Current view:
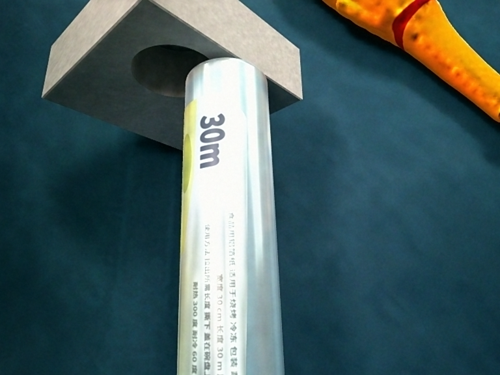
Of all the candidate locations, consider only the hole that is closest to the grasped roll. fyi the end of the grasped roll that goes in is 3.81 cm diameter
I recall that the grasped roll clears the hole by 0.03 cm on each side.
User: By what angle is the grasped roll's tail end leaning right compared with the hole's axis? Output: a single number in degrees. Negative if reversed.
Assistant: 1
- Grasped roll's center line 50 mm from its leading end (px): (228, 181)
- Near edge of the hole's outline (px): (172, 44)
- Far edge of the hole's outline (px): (176, 97)
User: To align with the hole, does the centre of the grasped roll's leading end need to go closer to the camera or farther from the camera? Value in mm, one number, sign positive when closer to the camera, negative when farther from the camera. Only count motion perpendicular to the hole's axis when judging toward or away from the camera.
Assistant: 2
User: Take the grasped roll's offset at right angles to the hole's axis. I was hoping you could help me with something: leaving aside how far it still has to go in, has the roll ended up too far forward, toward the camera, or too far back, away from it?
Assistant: back
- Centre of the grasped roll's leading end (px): (226, 81)
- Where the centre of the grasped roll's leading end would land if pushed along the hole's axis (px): (226, 80)
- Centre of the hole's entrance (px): (174, 73)
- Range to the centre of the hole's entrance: 18.7 cm
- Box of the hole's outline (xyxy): [130, 44, 217, 97]
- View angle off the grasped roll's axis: 55°
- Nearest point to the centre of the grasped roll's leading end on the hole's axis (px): (174, 74)
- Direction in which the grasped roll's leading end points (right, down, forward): [-0.03, -0.94, 0.34]
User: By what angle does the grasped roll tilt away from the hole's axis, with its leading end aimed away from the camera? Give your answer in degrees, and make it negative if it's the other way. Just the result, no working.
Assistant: 1
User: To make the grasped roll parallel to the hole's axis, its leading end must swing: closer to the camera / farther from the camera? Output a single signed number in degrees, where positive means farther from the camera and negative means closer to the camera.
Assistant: -1
